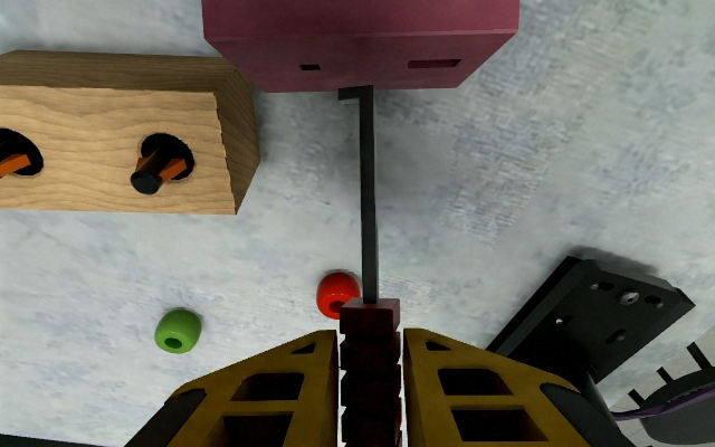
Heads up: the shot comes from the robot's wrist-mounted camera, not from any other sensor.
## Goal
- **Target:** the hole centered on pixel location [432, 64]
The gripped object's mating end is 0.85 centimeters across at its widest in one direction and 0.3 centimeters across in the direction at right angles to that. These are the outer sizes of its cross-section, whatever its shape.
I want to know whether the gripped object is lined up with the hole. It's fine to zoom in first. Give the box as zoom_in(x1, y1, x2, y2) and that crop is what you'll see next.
zoom_in(190, 0, 550, 360)
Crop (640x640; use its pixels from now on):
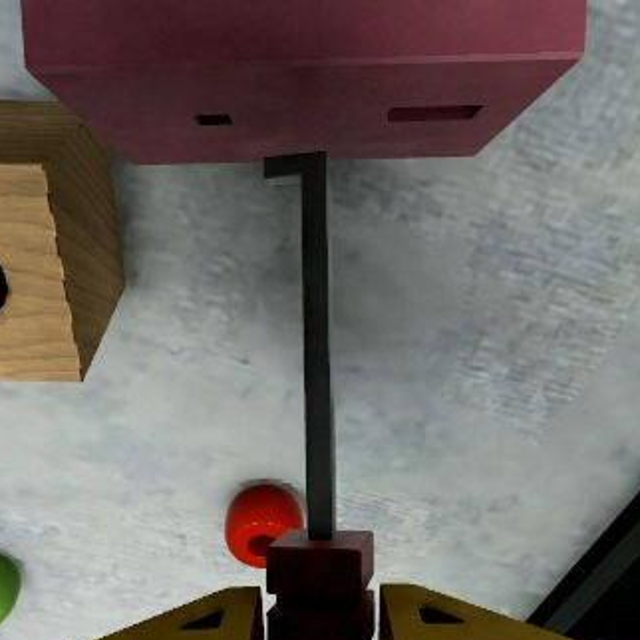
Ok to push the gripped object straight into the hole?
Not yet. Tilt the gripped object's back end 7° away from the camera, pivoting on its leading end. Roll it 14° clockwise, as seen from its back end. Shift the gripped object 18.1 mm right and 6.5 mm away from the camera. Then slide it straight in.
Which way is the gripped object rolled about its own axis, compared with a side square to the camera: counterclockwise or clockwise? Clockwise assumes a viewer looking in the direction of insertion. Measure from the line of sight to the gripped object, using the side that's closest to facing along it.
counterclockwise
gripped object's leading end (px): (296, 157)
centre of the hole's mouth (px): (432, 113)
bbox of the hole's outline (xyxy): [384, 105, 484, 122]
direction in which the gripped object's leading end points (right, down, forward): [-0.02, -1.00, 0.00]
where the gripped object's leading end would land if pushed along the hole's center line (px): (295, 106)
